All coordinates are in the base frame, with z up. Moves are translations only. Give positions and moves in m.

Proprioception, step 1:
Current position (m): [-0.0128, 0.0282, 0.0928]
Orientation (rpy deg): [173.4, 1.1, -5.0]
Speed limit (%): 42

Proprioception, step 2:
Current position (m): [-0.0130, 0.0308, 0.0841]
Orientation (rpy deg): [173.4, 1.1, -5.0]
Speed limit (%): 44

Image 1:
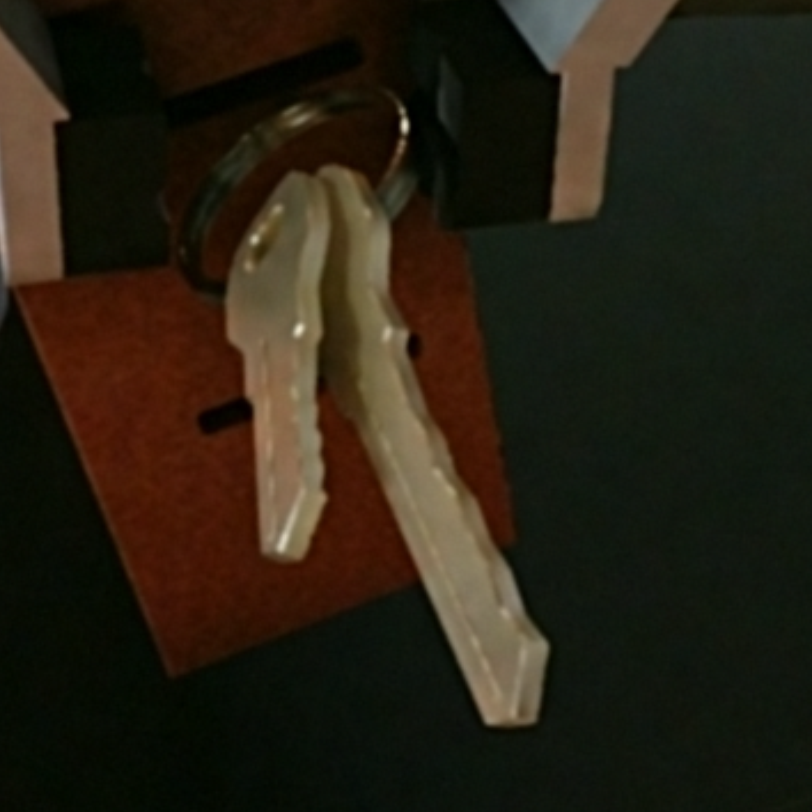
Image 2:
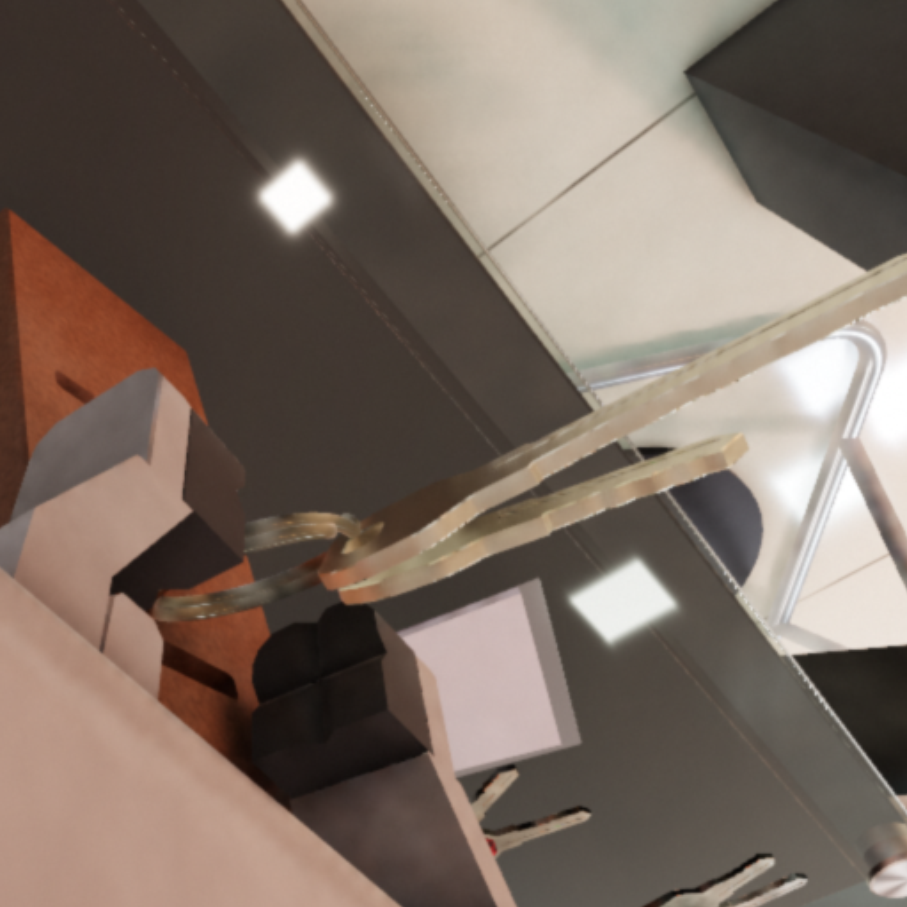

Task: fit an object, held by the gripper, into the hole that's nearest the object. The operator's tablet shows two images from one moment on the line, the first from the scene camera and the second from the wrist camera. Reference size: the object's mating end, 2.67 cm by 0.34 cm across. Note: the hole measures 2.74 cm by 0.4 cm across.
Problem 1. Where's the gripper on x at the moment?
-0.0130 m
